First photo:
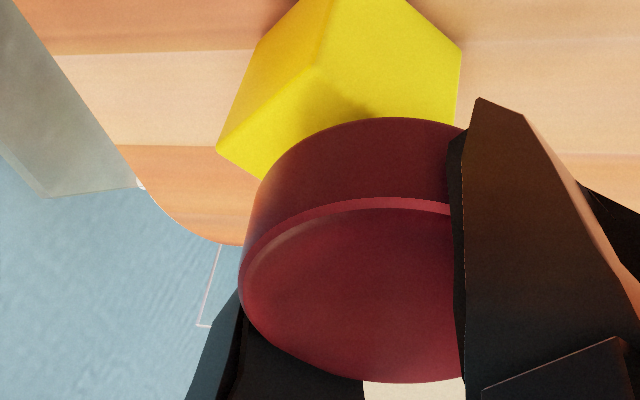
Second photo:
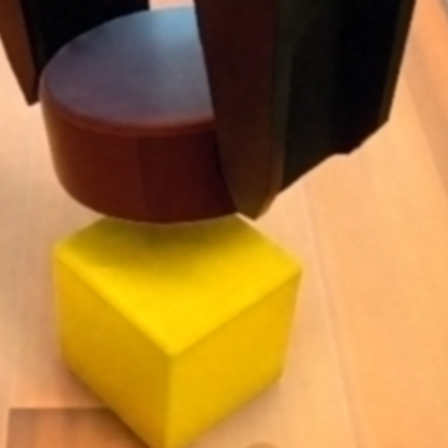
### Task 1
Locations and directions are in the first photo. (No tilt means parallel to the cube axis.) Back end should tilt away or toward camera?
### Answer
away
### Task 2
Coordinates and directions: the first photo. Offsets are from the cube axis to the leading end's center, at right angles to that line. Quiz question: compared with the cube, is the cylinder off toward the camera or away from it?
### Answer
Toward it
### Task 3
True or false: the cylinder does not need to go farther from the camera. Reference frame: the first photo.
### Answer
False
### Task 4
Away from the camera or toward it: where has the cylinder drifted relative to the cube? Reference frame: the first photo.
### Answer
Toward it
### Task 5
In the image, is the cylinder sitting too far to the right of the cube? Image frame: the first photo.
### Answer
Yes
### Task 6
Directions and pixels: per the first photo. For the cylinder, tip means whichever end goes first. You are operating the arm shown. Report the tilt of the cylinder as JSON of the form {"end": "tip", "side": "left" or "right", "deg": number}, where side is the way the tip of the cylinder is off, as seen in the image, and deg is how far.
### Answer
{"end": "tip", "side": "left", "deg": 6}
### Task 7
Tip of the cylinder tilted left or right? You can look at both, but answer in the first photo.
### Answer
Left
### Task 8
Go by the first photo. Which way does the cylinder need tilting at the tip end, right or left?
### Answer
Right
